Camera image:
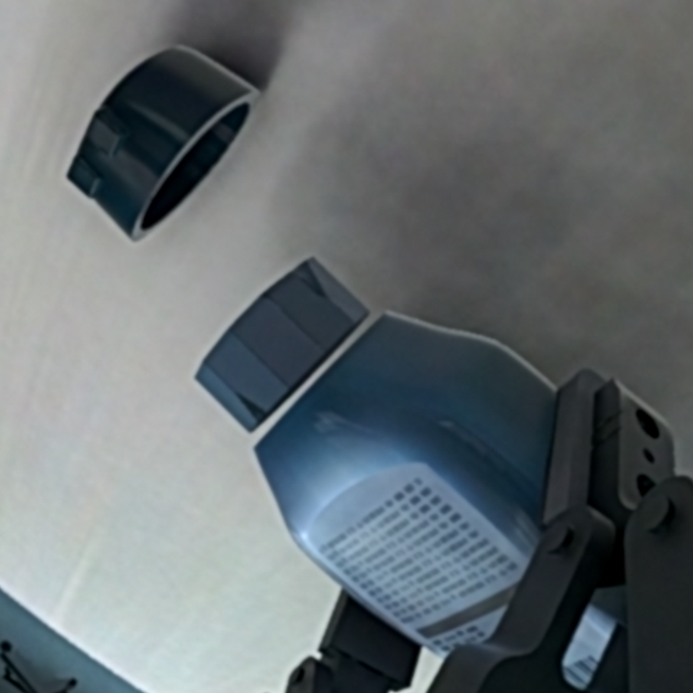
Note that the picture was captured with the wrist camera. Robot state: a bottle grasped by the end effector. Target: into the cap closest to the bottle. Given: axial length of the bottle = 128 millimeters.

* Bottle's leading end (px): [254, 318]
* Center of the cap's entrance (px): [195, 166]
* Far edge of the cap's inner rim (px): [203, 178]
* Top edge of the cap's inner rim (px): [250, 104]
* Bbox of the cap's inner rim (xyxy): [139, 102, 249, 229]
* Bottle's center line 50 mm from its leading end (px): [429, 488]
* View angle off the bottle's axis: 81°
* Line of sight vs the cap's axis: 79°
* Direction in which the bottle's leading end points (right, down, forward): [-0.72, -0.70, 0.04]
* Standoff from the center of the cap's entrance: 30.1 mm
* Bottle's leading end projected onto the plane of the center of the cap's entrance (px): [145, 224]
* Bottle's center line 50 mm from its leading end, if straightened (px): [436, 465]
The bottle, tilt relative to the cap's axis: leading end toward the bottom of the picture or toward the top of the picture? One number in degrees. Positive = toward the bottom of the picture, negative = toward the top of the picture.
-5
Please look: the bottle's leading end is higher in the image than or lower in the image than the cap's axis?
Lower
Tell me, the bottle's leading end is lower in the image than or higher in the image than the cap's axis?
Lower
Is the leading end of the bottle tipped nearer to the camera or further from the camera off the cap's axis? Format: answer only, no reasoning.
Further
